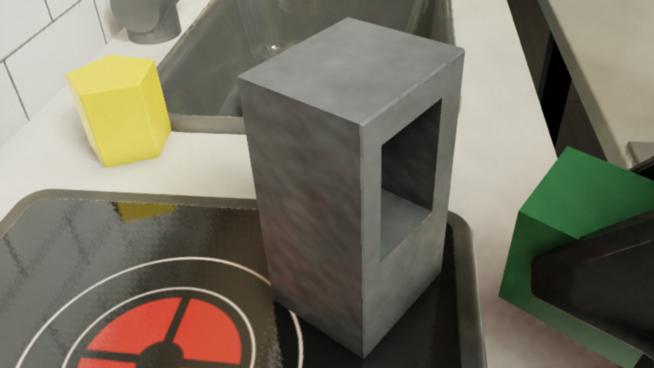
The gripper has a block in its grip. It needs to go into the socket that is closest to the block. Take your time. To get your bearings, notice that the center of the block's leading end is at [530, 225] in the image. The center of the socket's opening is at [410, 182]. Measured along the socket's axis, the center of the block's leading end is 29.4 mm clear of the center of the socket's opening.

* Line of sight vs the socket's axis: 66 deg
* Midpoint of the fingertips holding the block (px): [553, 244]
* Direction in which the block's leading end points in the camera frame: [-0.77, -0.42, 0.48]
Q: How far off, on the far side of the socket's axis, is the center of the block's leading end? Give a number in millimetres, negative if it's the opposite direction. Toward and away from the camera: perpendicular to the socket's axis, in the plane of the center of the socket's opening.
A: 18
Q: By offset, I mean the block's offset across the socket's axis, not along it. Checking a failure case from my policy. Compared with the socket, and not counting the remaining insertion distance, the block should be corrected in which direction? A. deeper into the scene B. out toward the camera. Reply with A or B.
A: B
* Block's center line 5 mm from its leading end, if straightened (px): [548, 232]
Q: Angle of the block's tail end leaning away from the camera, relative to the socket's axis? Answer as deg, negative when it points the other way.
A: 2
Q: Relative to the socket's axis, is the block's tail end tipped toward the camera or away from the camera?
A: Away
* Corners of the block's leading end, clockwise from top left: [567, 145], [540, 235], [498, 296], [518, 210]
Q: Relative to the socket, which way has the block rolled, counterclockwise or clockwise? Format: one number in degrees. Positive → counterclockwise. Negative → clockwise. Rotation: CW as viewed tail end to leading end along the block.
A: 9
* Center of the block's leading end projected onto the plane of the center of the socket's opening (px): [436, 185]
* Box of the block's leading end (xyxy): [498, 145, 567, 296]
